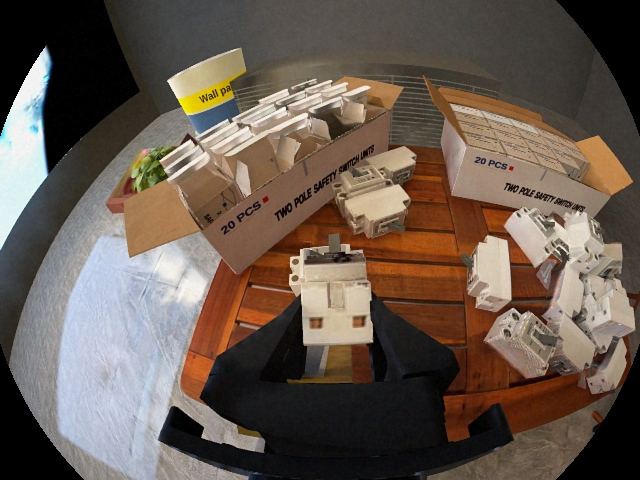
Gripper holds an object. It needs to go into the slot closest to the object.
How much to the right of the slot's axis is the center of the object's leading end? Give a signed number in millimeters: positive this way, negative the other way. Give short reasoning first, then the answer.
Leading end at [339, 326], slot at [299, 352]
Gap along the axis ≈ 20.8 mm
Pushed straight in, it lands at [340, 354]
Its miss has a component of 40.4 px right
Scale that way ≈ 1.42 px/mm
Offset = 40.4 / 1.42 = 28.5 mm
Answer: 28.5
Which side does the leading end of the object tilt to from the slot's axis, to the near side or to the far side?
far side
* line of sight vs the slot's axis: 74 deg
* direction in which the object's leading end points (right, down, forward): [0.06, 0.99, -0.11]
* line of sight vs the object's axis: 75 deg
